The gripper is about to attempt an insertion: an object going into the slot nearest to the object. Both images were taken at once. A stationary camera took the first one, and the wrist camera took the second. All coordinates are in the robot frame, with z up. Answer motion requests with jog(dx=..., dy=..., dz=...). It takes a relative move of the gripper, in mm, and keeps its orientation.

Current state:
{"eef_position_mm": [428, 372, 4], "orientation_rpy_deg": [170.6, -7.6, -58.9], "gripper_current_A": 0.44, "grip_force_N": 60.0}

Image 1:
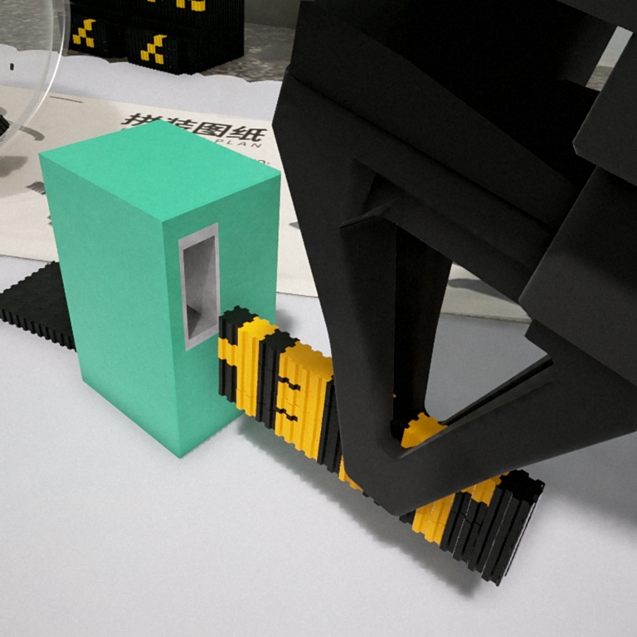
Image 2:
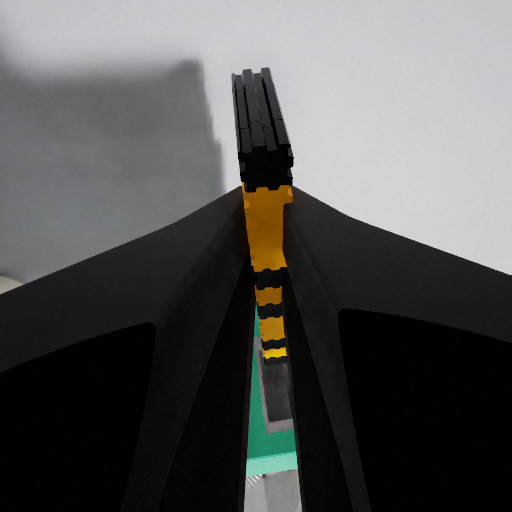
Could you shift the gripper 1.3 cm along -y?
jog(dx=0, dy=-13, dz=0)
